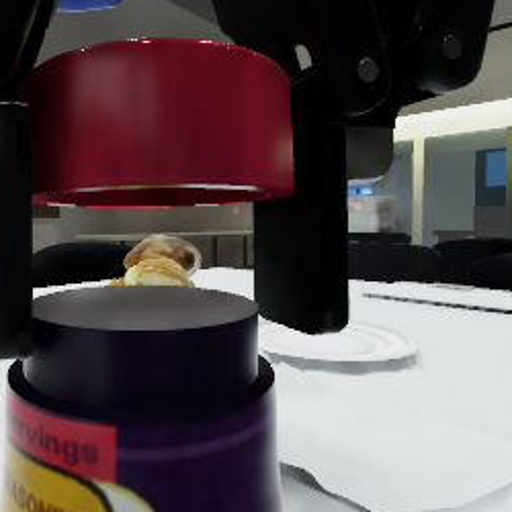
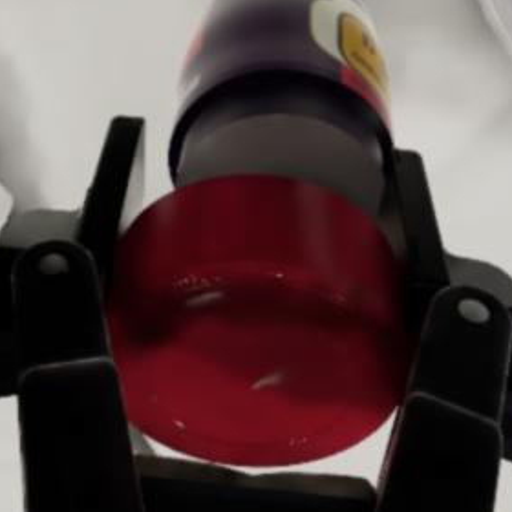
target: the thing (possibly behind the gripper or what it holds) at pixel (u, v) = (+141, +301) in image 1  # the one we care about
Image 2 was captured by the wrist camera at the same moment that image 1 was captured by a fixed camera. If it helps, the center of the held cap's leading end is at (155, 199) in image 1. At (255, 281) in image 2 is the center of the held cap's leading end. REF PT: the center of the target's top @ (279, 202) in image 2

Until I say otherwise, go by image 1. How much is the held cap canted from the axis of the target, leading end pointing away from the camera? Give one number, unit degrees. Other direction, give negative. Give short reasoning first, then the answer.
If it were straight, the held cap would be seen about 93° from end-on
It's seen about 94° from end-on
Its rear end leans 94 - 93 = 1° away from the camera, so its leading end points towards the camera
Final answer: -1
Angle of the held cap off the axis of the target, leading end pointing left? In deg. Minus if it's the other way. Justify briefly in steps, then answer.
Leading end at (155, 199)
20 mm back along its center line: (153, 96)
If it were straight, that would be at (155, 95)
The difference has a component of 1.8 px left
At about 5.18 px/mm, that's 1.8 / 5.18 = 0.3 mm
Its rear end leans asin(0.3 / 20) = 1° that way, so its leading end points right
Final answer: -1
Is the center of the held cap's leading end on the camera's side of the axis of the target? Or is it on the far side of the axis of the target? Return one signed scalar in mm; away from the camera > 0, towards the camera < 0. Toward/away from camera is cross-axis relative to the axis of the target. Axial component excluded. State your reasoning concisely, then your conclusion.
Image 1: leading end at (155, 199), target at (141, 301)
Image 2: leading end at (255, 281), target at (279, 202)
Let g be the gap along the axis, d the offset away from image 1's camera, and s the offset to the right in image 1
s ≈ 2.8 mm
In image 1 it looks 19.5 mm out along the axis: 0.98 g + 0.18 d = 19.5
In image 2 it looks 14.2 mm out along the axis: 0.64 g + 0.71 d - 0.28 s = 14.2
Solving: g = 19.2 mm, d = 3.8 mm
Final answer: 3.8
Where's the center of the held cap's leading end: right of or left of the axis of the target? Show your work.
Leading end at (155, 199), target at (141, 301)
Gap along the axis ≈ 19.1 mm
Pushed straight on, it lands at (155, 297)
Its miss has a component of 14.6 px right
Scale that way ≈ 5.27 px/mm
Offset = 14.6 / 5.27 = 2.8 mm
Final answer: Right
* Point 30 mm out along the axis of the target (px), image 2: (276, 320)
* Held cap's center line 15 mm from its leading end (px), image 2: (252, 350)
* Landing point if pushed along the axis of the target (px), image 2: (259, 211)
